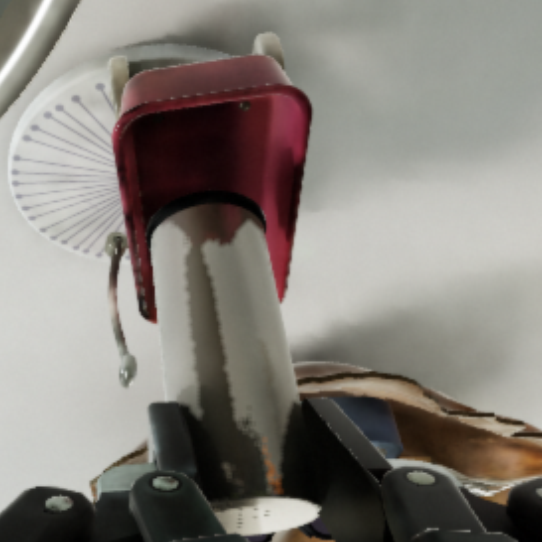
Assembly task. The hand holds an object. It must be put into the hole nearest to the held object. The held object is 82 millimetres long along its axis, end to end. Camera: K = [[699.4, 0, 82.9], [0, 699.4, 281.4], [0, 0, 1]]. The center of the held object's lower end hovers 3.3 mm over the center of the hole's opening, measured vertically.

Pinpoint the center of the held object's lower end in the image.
[205, 228]
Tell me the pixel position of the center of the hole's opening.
[212, 230]
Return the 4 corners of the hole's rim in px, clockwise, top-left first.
[117, 117], [307, 91], [278, 310], [148, 323]
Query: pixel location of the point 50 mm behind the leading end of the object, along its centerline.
[229, 386]
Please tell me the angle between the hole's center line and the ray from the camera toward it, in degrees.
51°
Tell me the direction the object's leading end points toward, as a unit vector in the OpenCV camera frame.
[-0.02, -0.83, 0.56]
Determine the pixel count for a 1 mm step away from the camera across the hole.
2.1
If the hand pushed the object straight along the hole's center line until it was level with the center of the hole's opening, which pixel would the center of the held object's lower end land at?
[203, 219]
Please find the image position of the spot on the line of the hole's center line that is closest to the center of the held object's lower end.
[213, 239]
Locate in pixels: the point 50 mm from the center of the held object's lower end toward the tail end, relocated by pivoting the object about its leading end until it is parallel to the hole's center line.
[231, 384]
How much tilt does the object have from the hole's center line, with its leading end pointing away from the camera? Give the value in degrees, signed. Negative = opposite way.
-1
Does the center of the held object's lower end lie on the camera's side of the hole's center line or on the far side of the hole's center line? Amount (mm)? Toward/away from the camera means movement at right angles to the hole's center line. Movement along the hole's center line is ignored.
Camera's side, 6 mm
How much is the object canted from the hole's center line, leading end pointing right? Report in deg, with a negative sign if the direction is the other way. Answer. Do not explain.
+1
